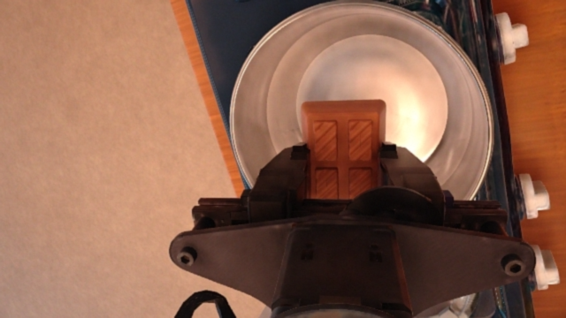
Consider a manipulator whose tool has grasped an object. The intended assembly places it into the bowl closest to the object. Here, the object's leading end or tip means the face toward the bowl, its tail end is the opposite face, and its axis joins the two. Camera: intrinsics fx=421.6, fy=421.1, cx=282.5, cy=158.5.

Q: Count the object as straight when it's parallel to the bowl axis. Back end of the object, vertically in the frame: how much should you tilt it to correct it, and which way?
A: 2.2°, up
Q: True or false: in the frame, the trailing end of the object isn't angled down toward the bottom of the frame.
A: False
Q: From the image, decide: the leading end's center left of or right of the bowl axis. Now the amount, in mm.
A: right, 0.9 mm
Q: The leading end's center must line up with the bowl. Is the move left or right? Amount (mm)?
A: left, 0.9 mm
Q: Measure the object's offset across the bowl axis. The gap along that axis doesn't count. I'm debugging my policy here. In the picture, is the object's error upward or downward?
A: Downward
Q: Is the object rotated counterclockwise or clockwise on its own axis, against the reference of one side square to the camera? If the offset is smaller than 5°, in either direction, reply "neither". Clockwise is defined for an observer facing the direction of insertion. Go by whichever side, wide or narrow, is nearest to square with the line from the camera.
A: neither
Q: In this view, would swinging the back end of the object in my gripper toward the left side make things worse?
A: No
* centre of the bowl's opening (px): (347,139)
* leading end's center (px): (343,174)
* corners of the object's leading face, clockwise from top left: (300,101), (386,98), (381,238), (307,237)
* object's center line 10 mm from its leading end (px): (343,184)
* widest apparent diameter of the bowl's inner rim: 256 px
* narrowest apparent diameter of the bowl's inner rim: 238 px
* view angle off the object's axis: 25.9°
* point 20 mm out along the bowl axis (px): (336,154)
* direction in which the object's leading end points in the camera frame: [0.13, -0.40, 0.90]
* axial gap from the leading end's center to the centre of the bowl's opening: 7.4 mm
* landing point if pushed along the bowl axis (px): (347,167)
